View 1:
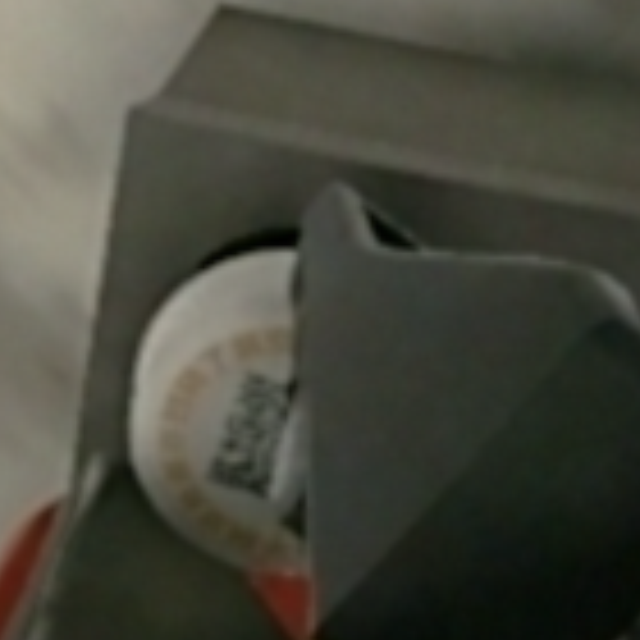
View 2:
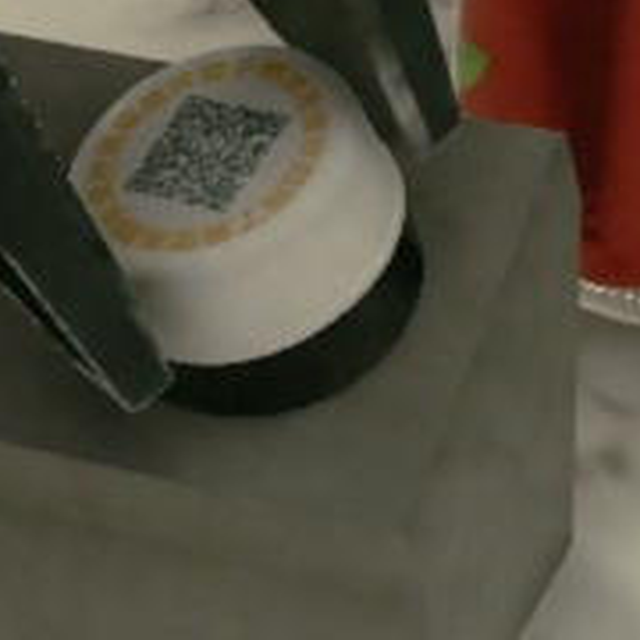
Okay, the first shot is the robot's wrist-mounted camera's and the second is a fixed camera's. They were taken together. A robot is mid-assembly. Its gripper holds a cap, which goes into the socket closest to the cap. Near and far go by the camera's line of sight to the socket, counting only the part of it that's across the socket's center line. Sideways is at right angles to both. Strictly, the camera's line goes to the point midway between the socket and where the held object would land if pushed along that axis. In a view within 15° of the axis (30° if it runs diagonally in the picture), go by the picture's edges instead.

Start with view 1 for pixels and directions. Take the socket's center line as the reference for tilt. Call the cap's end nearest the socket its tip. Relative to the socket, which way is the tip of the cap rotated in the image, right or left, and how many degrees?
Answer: Left, 11 degrees
